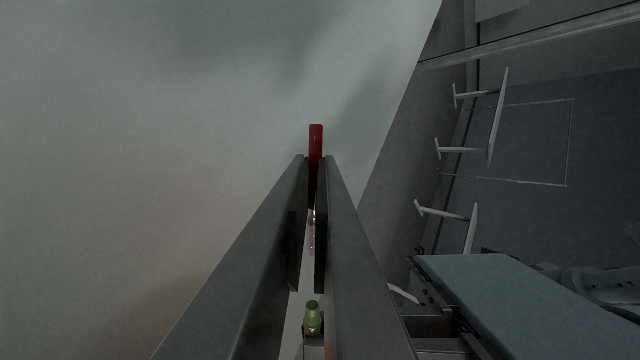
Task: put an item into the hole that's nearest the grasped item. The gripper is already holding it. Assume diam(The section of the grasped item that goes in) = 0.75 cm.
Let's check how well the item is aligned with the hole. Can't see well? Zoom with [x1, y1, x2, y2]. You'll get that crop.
[220, 190, 370, 340]
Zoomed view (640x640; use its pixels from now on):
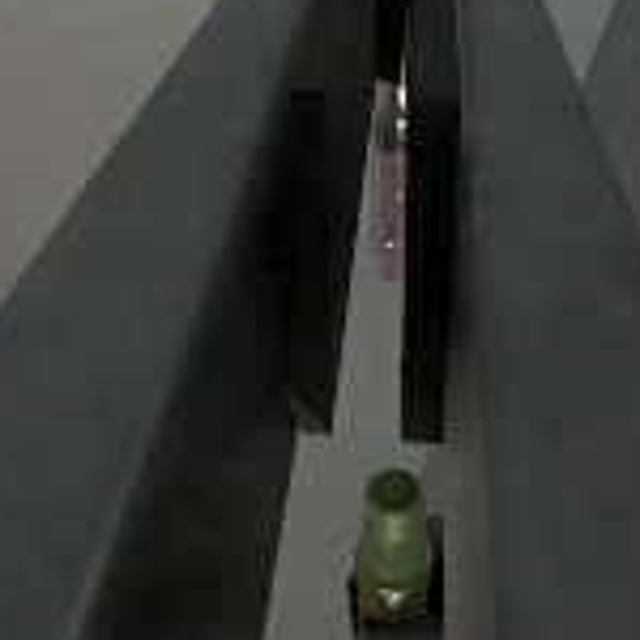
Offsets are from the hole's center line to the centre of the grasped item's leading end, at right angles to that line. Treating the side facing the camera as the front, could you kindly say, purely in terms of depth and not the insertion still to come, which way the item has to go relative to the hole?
Toward the front
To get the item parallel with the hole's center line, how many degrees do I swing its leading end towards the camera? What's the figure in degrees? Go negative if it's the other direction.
9
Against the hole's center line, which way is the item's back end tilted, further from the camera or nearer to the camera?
Nearer
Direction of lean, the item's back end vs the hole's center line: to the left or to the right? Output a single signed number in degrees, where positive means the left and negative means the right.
-1
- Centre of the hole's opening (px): (393,490)
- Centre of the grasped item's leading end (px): (396,269)
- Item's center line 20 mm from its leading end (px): (399,138)
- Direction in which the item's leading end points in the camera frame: [-0.03, 0.95, 0.31]
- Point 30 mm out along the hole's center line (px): (395,292)
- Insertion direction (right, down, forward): [-0.02, 0.99, 0.16]
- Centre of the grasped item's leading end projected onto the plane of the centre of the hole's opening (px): (394,481)
